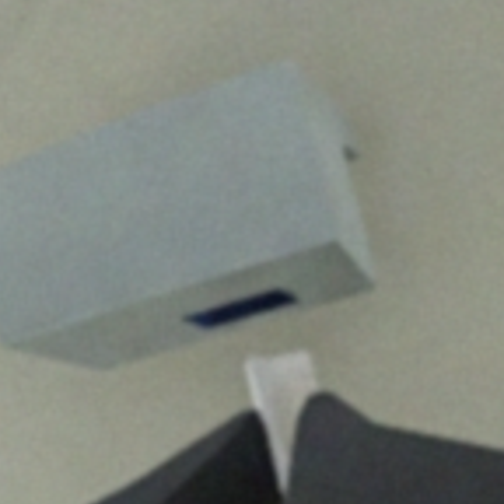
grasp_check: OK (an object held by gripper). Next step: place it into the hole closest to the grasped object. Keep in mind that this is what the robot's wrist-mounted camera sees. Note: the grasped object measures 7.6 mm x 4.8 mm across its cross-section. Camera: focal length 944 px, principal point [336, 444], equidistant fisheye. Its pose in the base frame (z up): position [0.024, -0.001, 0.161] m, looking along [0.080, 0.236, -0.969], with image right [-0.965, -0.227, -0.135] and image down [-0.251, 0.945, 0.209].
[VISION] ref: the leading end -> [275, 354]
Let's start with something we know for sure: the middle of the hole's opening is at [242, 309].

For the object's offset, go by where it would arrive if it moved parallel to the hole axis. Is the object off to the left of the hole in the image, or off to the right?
It's off to the right.
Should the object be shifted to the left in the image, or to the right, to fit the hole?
It should be shifted to the left.
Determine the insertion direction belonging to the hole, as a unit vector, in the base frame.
[0.48, -0.84, -0.24]
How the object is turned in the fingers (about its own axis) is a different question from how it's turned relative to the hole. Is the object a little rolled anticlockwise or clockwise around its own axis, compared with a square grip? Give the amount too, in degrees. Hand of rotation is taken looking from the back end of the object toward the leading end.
Unclear from this view: somewhere between 38 degrees clockwise and 10 degrees clockwise. I'd look again from closer, or from another side.
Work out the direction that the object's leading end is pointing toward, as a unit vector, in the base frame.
[0.48, -0.84, -0.24]
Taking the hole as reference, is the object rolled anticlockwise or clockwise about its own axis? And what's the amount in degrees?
Hard to tell from this view: somewhere between 41 degrees clockwise and 14 degrees clockwise. I'd look again from closer, or from another side.
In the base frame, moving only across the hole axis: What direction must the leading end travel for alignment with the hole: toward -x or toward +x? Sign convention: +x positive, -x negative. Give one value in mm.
+2.6
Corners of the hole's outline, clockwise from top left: [184, 317], [278, 288], [297, 302], [210, 328]
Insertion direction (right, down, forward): [-0.24, -0.97, 0.08]
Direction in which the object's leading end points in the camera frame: [-0.24, -0.97, 0.07]
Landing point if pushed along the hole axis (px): [263, 301]
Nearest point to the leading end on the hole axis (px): [254, 362]
